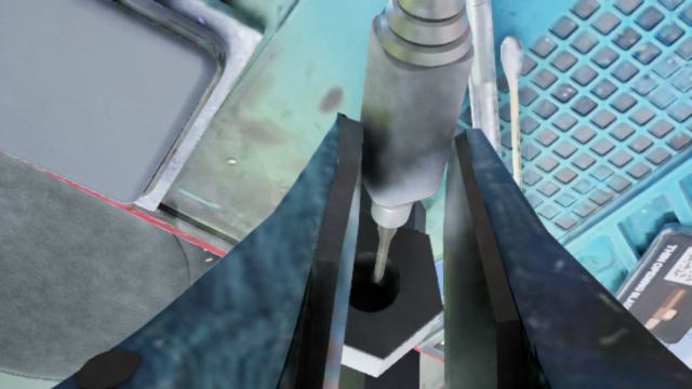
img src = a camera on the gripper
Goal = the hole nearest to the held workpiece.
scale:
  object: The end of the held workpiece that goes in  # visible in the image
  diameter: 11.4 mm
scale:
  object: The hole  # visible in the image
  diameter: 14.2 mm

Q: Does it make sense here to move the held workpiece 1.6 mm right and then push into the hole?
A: No. That move goes the wrong way. Tilt the held workpiece's back end 4° left and 19° down in the image, pivoting on its leading end. Shift the held workpiece 1.6 mm left. Then guide it straight in.
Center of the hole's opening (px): [370, 281]
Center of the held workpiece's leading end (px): [377, 279]
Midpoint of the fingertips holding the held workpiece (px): [406, 118]
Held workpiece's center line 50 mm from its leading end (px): [405, 130]
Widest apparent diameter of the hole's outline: 61 px
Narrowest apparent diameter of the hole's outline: 60 px
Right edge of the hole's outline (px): [400, 281]
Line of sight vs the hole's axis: 11°
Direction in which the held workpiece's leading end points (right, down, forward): [-0.06, 0.60, 0.80]
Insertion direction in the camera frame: [0.01, 0.30, 0.95]
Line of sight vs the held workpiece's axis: 31°
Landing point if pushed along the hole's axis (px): [376, 285]
